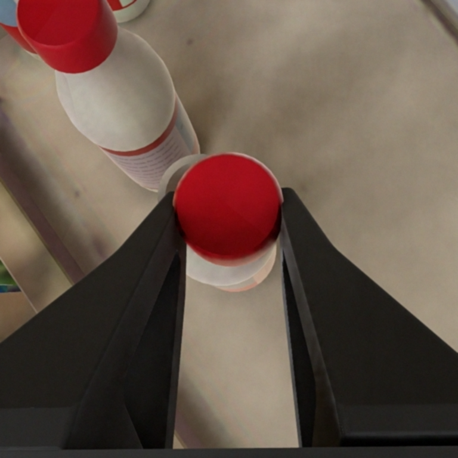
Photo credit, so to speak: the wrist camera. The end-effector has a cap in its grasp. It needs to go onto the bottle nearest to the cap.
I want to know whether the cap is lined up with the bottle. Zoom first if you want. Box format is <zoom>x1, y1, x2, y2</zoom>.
<zoom>110, 50, 350, 290</zoom>
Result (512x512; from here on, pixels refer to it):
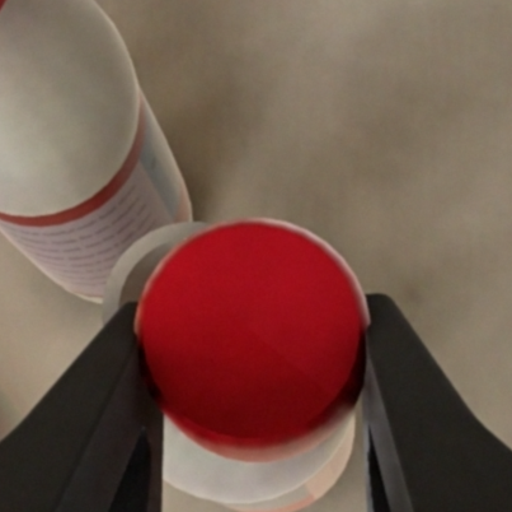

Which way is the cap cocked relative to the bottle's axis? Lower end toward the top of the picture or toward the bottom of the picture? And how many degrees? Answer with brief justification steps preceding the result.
Lower end at (258, 352)
10 mm back along its center line: (253, 337)
If it were straight, that would be at (251, 336)
The difference has a component of 0.6 px toward the bottom of the picture
At about 9.31 px/mm, that's 0.6 / 9.31 = 0.1 mm
Its top leans asin(0.1 / 10) = 1° that way, so its lower end points toward the top of the picture
Final answer: 1° up

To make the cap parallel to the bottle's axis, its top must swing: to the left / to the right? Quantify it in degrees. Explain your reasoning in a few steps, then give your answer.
Lower end at (258, 352)
10 mm back along its center line: (253, 337)
If it were straight, that would be at (251, 336)
The difference has a component of 1.6 px to the right
At about 9.41 px/mm, that's 1.6 / 9.41 = 0.2 mm
Its top leans asin(0.2 / 10) = 1° that way, so its lower end points to the left
Final answer: 1° left

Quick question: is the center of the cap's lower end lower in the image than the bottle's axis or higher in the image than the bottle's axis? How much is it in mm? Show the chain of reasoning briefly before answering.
Lower end at (258, 352), bottle at (189, 308)
Gap along the axis ≈ 3.2 mm
Pushed straight on, it lands at (260, 357)
Its miss has a component of 50.2 px toward the bottom of the picture
Scale that way ≈ 8.37 px/mm
Offset = 50.2 / 8.37 = 6.0 mm
Final answer: 6.0 mm lower
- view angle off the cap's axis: 10°
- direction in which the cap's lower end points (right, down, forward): [0.06, 0.14, 0.99]
